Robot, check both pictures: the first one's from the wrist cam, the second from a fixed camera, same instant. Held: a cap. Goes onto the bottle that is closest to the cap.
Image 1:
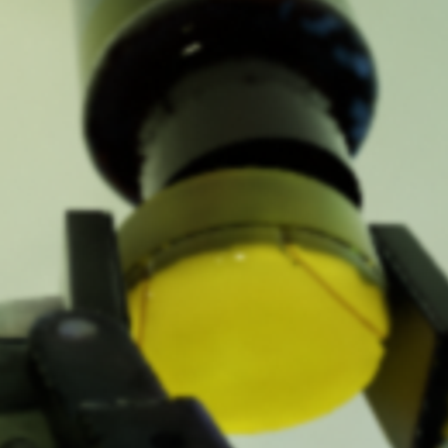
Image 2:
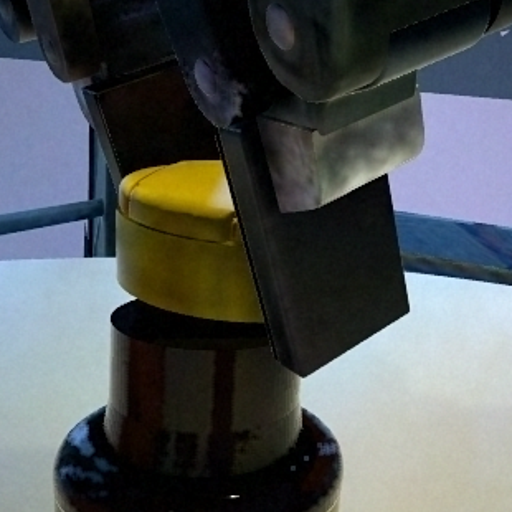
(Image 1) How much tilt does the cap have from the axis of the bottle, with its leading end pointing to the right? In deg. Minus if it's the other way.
3

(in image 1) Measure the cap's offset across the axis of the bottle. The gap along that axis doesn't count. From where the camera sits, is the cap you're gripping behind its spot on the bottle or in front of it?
Behind

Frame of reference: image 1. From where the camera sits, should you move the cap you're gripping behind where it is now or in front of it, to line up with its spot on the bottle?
In front

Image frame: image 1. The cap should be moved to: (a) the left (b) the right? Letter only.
b

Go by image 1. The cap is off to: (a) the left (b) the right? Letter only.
a

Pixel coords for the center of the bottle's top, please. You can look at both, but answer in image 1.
[253, 219]

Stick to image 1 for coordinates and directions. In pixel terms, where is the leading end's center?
[235, 268]

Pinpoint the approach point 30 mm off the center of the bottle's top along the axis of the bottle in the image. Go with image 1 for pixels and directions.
[291, 373]

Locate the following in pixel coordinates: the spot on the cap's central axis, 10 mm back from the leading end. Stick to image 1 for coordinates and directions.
[242, 318]

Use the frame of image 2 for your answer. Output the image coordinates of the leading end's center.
[239, 279]

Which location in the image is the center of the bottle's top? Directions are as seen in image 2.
[210, 317]

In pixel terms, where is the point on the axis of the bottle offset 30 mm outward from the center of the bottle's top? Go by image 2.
[218, 139]

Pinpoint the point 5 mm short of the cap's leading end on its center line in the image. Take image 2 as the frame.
[242, 250]

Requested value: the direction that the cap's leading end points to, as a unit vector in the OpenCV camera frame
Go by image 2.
[-0.12, 0.96, 0.26]

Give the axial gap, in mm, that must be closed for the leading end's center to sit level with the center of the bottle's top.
7.2 mm

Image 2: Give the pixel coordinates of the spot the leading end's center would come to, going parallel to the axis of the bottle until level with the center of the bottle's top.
[237, 320]

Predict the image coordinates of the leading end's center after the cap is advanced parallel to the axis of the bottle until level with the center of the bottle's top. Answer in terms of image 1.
[228, 235]
